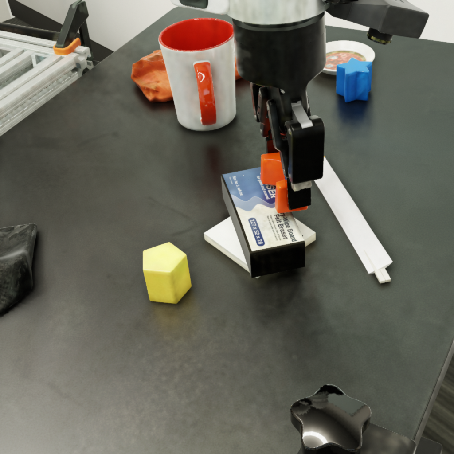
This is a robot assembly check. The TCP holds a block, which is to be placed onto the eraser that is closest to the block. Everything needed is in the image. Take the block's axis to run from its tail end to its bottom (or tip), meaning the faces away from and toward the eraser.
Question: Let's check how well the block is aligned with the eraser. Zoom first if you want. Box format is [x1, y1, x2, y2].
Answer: [160, 50, 390, 280]
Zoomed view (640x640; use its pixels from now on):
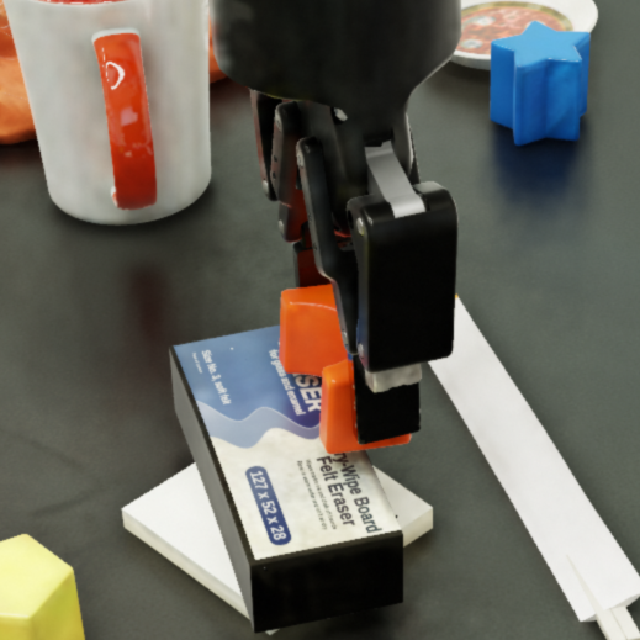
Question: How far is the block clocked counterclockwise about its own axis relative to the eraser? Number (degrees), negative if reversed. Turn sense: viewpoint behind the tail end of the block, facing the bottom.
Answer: 1
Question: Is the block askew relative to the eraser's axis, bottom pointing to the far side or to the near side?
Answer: near side
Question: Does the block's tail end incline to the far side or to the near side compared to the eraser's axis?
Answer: far side
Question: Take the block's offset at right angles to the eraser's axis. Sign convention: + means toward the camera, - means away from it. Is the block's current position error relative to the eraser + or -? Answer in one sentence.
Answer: The error is -.
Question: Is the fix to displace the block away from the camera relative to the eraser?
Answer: No
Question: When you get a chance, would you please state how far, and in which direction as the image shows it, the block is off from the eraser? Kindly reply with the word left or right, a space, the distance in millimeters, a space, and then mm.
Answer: right 21.8 mm
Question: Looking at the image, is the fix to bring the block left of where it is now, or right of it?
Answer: The fix is to bring it left.
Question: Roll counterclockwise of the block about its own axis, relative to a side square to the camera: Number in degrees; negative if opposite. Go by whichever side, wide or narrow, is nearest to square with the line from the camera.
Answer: 19
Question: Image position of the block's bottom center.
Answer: [342, 401]
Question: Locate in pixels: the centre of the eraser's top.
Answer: [280, 434]
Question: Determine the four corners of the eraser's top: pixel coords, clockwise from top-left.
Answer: [170, 345], [305, 318], [407, 536], [251, 568]
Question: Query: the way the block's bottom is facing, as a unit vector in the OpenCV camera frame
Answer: [0.00, 0.80, 0.59]
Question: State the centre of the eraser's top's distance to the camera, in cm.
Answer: 67.9 cm
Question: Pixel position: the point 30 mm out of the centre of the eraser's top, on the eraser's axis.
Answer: [275, 363]
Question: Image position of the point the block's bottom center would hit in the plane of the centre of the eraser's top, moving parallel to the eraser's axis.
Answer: [343, 413]
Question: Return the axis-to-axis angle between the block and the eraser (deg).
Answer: 6°
